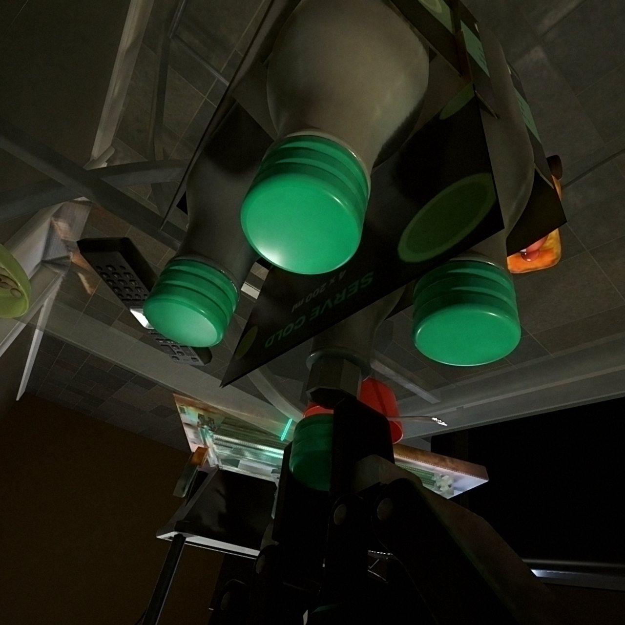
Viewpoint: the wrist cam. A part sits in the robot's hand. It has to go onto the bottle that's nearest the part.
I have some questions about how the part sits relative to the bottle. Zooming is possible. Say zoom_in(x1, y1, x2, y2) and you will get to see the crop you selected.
zoom_in(280, 350, 420, 490)
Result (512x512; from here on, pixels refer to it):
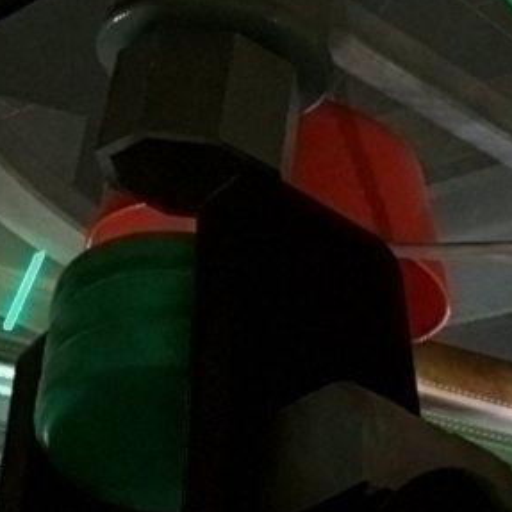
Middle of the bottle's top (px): (190, 179)
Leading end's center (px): (176, 309)
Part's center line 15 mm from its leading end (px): (166, 443)
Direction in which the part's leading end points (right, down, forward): [0.09, -0.58, 0.81]
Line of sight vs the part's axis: 53°
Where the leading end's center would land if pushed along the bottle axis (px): (191, 218)
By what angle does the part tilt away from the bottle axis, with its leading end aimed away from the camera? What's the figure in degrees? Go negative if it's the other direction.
17
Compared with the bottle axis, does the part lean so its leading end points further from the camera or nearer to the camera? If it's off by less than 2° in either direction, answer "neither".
Further
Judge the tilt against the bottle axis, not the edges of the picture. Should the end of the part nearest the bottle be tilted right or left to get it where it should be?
right
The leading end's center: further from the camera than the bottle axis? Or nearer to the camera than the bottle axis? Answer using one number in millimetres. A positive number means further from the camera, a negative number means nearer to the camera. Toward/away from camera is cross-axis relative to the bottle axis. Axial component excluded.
9.4
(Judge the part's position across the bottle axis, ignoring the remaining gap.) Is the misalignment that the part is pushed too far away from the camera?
Yes
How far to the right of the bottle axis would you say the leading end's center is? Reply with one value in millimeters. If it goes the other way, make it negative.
0.9
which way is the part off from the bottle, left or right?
right
